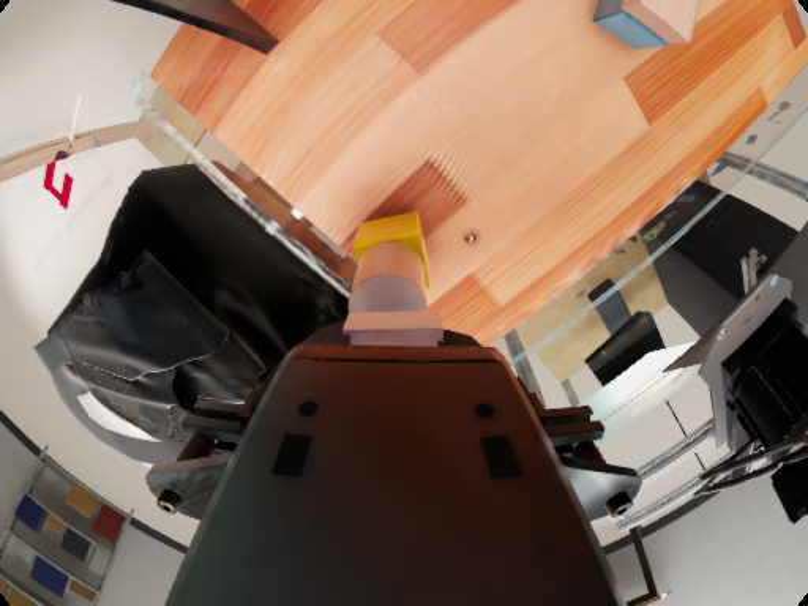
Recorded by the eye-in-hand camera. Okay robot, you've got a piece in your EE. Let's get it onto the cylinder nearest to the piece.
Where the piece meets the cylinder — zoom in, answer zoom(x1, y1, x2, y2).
zoom(330, 260, 530, 460)
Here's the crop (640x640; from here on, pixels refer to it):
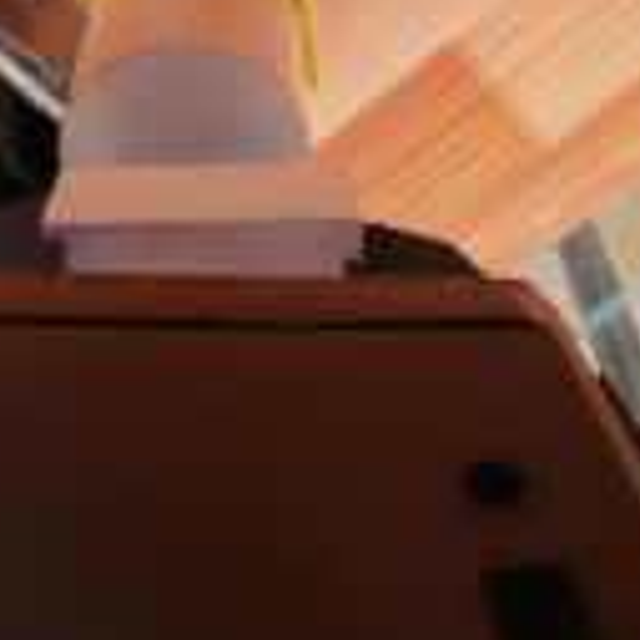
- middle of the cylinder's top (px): (183, 159)
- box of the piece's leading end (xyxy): [58, 159, 349, 407]
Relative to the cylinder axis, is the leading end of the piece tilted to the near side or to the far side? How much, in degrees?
far side, 13 degrees
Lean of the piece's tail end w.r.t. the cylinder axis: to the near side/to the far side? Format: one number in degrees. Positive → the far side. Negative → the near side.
-13
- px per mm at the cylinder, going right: 8.8
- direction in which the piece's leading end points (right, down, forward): [-0.01, -0.33, 0.94]
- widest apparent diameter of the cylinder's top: 254 px
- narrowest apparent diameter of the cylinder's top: 213 px
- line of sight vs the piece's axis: 27 degrees
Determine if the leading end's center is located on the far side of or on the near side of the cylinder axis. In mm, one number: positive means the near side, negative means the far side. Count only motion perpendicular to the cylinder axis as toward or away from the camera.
-7.6
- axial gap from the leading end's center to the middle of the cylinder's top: 13.6 mm
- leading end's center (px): (207, 291)
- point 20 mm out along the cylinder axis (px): (174, 271)
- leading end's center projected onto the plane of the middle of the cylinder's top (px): (210, 216)
